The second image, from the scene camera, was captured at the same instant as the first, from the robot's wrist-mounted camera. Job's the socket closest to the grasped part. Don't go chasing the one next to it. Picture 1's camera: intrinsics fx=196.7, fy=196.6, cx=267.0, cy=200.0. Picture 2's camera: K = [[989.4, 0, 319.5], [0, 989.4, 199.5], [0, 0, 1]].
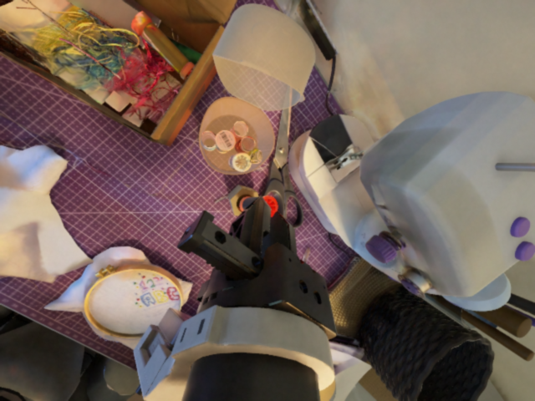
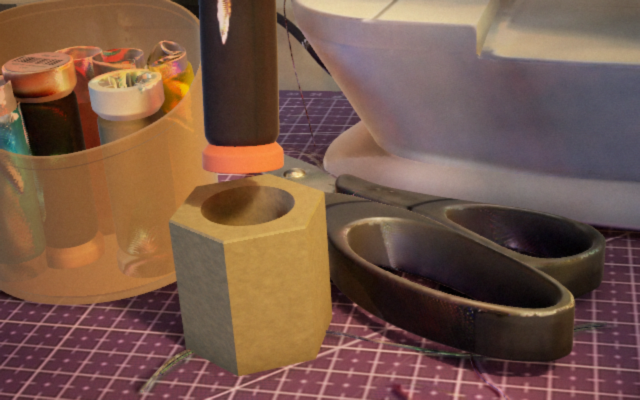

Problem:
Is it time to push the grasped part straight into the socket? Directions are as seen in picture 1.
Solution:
No. Swing the grasped part's rear end 10° left and 10° down in the image, pivoting on its leading end. Then guide it straight in.
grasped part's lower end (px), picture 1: (247, 205)
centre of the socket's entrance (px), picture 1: (246, 203)
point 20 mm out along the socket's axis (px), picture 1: (249, 207)
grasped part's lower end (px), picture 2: (243, 167)
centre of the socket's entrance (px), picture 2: (247, 204)
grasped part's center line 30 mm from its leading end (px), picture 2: (238, 36)
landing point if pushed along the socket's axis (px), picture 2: (246, 204)
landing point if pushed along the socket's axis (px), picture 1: (246, 203)
